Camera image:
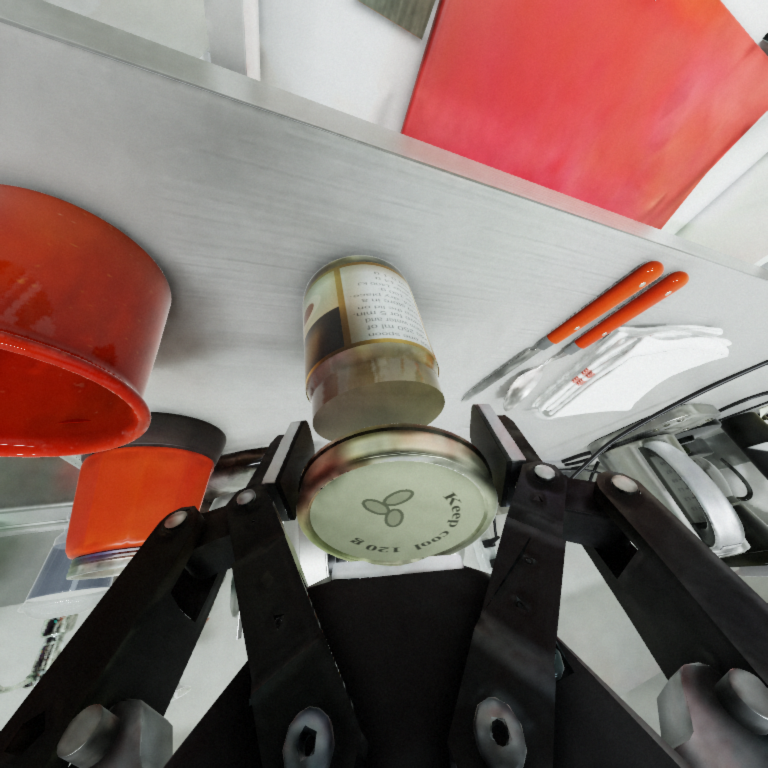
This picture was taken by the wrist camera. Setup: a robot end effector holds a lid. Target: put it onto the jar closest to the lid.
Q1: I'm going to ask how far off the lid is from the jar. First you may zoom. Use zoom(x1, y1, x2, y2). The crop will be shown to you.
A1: zoom(230, 280, 550, 600)
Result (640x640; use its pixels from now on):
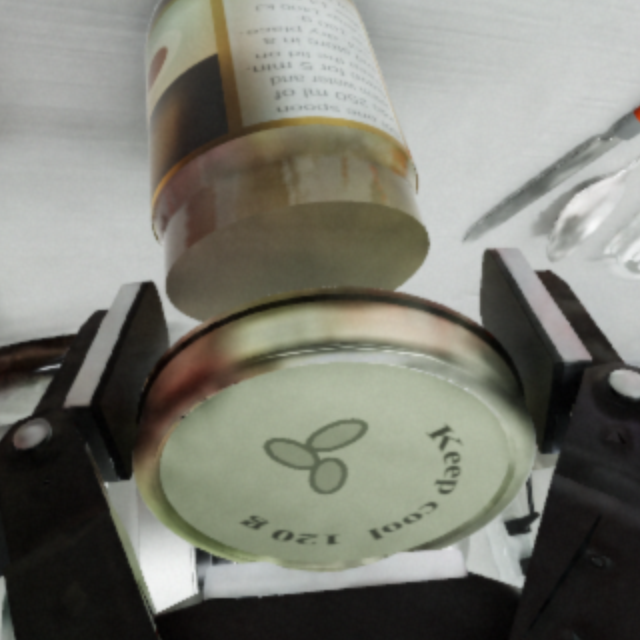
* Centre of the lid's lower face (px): [331, 427]
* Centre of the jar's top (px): [300, 276]
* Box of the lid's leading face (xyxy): [138, 286, 521, 524]
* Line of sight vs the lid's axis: 55°
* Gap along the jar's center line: 39.3 mm
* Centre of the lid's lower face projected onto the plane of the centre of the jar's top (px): [297, 255]
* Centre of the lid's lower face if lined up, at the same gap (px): [332, 437]
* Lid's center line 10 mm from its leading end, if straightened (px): [342, 482]
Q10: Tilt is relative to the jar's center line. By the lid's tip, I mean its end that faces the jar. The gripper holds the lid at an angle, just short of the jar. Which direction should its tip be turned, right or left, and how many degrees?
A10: Left, 6 degrees
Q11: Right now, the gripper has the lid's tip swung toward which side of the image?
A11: Right
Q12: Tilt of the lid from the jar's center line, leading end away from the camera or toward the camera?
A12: Away
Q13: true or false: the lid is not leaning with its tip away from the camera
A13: false
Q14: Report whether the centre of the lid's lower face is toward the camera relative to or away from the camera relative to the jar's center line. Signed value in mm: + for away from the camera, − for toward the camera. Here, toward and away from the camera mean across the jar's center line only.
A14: -11.8
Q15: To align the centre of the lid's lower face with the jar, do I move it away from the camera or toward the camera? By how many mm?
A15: Away, 11.8 mm
